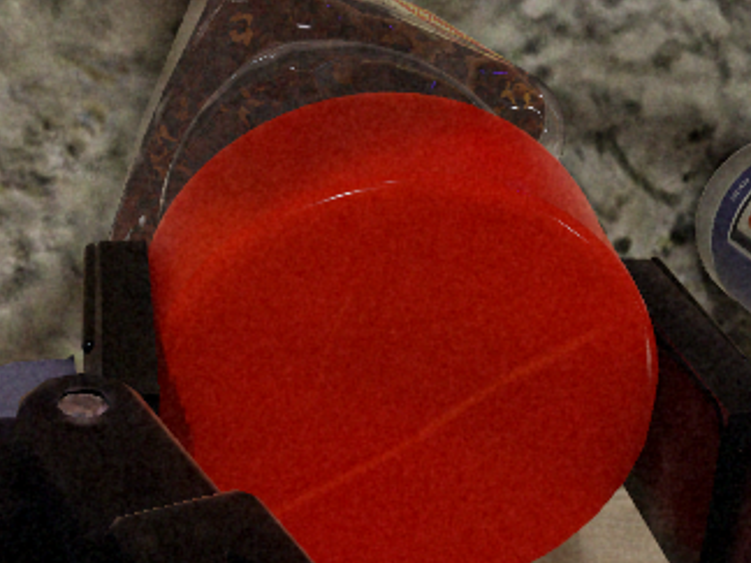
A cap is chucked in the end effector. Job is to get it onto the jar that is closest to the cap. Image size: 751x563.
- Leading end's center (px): (368, 302)
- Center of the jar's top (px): (355, 265)
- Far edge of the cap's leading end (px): (427, 477)
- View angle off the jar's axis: 17 deg
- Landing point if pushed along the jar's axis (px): (361, 281)

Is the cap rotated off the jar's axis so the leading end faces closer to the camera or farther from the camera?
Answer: Closer

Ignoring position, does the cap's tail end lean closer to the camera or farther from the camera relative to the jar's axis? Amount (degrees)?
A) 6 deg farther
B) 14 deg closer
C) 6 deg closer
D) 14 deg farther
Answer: D

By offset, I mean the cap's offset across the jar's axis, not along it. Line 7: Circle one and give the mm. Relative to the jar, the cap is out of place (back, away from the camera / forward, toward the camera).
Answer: Back, away from the camera, 2.3 mm
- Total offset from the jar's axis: 2.3 mm
